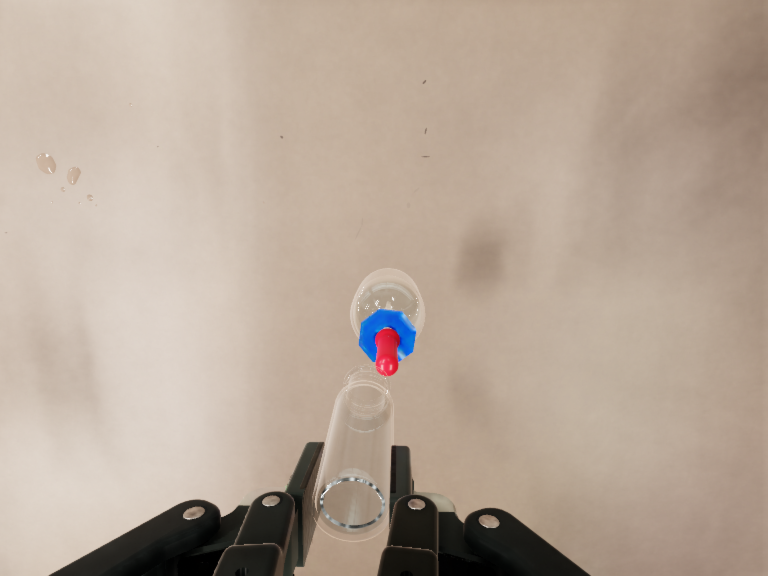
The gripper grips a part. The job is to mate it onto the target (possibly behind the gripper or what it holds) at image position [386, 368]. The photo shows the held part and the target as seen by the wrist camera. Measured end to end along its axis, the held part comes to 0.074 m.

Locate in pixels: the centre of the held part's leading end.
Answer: (367, 384)

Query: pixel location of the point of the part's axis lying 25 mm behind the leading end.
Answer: (363, 416)

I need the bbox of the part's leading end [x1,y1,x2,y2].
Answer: [343, 363, 390, 404]

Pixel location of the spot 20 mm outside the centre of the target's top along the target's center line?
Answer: (386, 386)

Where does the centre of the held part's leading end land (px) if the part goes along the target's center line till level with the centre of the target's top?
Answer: (368, 370)

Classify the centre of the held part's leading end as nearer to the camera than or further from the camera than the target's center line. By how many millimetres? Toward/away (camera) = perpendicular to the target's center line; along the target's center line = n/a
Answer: further, 2 mm

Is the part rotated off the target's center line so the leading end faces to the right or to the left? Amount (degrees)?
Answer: 0°

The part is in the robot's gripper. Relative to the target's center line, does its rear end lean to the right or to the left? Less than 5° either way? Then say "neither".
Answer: neither

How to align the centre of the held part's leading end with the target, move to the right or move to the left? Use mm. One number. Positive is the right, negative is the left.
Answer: 10

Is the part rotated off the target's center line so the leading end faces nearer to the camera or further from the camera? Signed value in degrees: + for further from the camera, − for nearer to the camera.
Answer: -6
